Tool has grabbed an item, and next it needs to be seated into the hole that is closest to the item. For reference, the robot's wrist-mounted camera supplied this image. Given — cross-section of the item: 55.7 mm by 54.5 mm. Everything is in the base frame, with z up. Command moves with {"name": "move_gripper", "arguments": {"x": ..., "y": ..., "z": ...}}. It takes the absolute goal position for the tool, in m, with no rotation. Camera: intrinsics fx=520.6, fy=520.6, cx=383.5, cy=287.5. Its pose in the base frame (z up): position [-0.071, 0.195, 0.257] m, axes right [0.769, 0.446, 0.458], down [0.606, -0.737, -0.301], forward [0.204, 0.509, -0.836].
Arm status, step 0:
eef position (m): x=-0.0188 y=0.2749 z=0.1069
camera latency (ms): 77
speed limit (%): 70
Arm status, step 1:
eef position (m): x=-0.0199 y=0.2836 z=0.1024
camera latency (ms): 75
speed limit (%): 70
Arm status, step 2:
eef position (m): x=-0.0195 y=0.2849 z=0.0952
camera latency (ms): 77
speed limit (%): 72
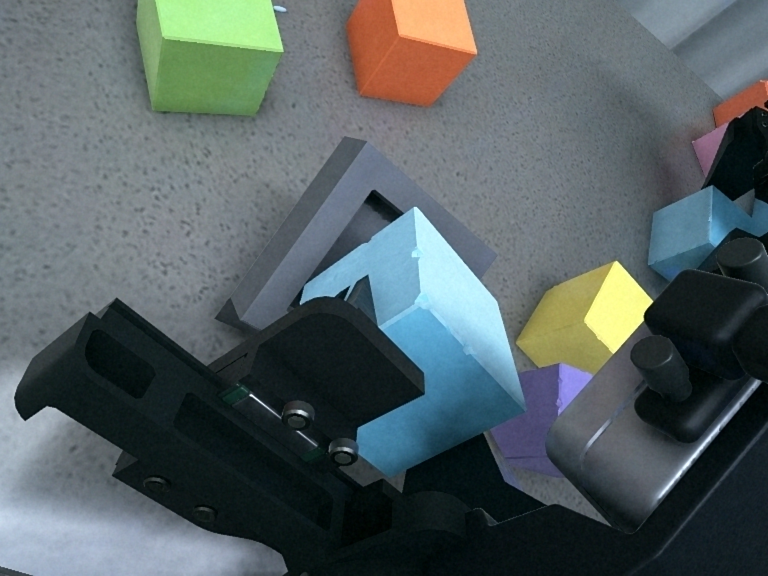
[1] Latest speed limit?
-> 72%
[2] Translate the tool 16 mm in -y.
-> {"name": "move_gripper", "arguments": {"x": -0.0195, "y": 0.2689, "z": 0.0952}}
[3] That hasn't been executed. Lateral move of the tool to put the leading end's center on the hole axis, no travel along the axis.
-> {"name": "move_gripper", "arguments": {"x": -0.0190, "y": 0.2827, "z": 0.0936}}
